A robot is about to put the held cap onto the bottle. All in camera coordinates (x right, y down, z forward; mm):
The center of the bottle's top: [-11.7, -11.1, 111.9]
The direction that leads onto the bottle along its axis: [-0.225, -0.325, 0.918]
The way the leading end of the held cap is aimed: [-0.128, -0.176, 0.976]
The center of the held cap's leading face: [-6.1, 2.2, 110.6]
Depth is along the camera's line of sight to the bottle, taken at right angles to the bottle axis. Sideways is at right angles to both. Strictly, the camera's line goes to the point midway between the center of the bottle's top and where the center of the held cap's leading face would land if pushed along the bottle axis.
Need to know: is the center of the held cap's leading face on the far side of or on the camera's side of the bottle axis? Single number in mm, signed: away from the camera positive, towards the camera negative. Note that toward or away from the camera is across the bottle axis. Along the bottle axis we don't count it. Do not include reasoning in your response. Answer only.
12.7
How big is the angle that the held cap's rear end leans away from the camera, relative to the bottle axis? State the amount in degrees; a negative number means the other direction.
-11
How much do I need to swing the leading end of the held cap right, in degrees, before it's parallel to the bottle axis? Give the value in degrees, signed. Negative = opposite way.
-1
